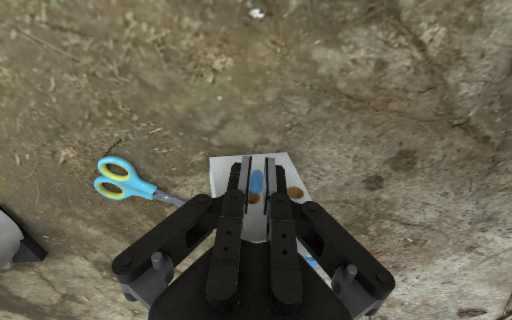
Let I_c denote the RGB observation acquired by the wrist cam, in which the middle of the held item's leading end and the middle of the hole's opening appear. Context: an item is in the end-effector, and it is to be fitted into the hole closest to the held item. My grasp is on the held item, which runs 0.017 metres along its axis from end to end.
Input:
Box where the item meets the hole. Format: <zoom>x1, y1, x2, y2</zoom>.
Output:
<zoom>210, 120, 310, 220</zoom>
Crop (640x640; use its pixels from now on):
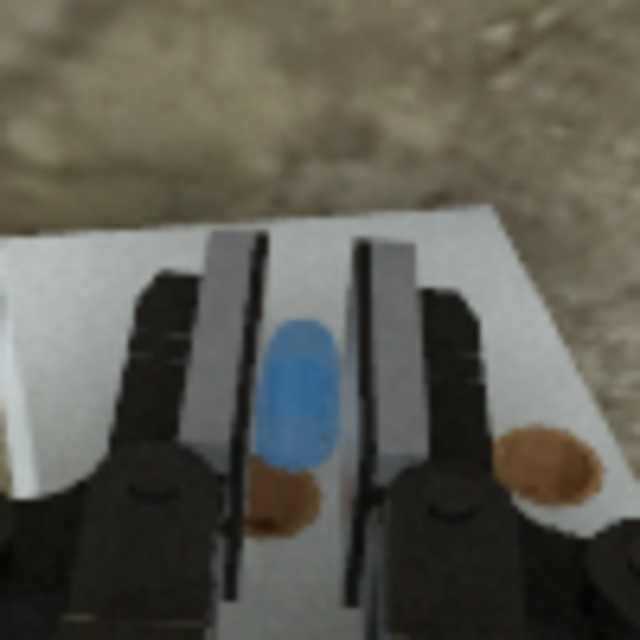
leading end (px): x=293, y=438
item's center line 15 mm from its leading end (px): x=302, y=353
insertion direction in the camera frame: [-0.09, 0.79, 0.61]
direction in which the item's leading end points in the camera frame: [-0.07, 0.74, 0.67]
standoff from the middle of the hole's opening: 8.4 mm
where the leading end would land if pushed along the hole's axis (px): x=287, y=486
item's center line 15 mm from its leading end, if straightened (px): x=305, y=346
